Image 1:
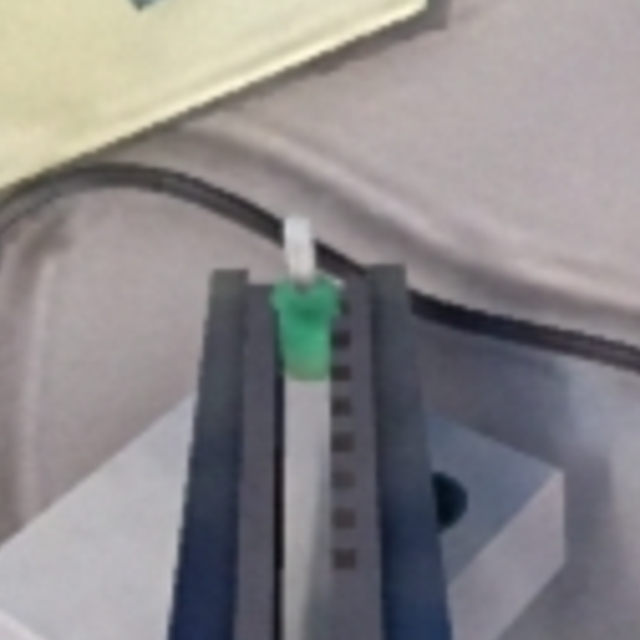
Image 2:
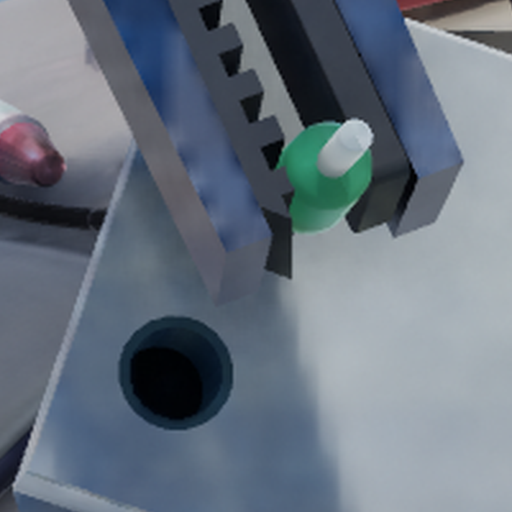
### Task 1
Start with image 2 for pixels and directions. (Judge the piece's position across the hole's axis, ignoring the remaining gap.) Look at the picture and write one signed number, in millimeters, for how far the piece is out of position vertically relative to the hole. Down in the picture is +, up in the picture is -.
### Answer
-9.8 mm
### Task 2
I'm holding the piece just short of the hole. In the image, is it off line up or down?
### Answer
up
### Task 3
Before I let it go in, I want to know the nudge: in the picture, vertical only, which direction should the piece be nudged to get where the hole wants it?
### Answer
Down
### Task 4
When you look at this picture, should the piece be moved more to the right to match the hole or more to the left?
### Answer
left
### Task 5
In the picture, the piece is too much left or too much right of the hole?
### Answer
Too much right
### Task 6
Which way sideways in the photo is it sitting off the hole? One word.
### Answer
right
